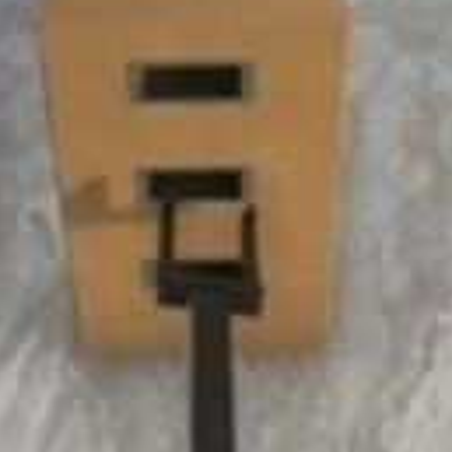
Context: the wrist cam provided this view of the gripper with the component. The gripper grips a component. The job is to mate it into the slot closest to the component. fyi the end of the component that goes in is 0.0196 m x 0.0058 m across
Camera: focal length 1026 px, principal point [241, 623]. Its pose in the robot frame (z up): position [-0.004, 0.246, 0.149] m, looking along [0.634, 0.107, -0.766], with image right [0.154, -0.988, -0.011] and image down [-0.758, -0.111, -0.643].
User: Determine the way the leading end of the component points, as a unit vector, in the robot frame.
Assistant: [0.98, 0.18, -0.03]

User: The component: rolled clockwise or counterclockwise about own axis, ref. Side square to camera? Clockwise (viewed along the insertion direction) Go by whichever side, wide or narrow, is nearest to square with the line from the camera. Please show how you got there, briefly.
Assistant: Across its leading end, its midline runs from [160, 204] to [255, 217]
Square to the camera, that would run from [160, 211] to [255, 210]
So it's rolled about 9° clockwise
=> clockwise

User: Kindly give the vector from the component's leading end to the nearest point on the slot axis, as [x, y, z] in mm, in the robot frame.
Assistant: [-0.5, 2.7, -0.1]

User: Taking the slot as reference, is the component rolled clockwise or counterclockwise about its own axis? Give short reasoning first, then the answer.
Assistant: Across its leading end, its midline runs from [160, 204] to [255, 217]
Matched to the slot, that would run from [160, 211] to [255, 210]
So it's rolled about 9° clockwise
=> clockwise

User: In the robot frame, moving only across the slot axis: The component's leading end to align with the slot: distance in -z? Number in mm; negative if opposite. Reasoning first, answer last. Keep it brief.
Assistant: Move right ≈ -2.7 mm, along [0.19, -0.98, -0.03]
Move away from the camera ≈ 0.1 mm, along [0.00, 0.03, -1.00]
z: -2.7 × -0.03 + 0.1 × -1.0 = 0.0 mm
=> 0.0

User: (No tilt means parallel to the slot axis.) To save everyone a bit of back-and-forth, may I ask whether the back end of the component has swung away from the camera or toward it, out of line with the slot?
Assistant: Toward

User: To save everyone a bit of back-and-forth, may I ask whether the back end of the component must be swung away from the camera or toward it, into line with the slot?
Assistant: Away

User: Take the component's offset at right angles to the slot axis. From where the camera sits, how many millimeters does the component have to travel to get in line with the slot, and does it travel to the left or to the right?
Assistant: 2.7 mm, to the left

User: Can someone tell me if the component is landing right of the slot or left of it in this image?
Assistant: It's landing right of it.

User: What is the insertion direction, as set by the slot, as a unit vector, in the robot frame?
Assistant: [0.98, 0.19, 0.00]

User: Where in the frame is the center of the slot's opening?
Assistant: [194, 185]

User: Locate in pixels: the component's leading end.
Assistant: [208, 210]

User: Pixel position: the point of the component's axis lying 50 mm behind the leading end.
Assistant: [210, 348]

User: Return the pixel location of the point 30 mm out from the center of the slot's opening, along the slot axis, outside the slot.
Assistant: [195, 261]

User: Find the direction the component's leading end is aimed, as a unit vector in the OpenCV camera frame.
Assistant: [-0.03, -0.75, 0.67]

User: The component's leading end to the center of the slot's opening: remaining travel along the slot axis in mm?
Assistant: 11.1 mm

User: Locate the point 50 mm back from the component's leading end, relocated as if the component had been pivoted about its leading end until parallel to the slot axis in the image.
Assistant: [211, 356]

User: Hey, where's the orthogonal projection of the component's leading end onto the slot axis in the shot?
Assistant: [194, 211]

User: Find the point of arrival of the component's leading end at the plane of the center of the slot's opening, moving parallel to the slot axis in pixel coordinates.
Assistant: [207, 184]
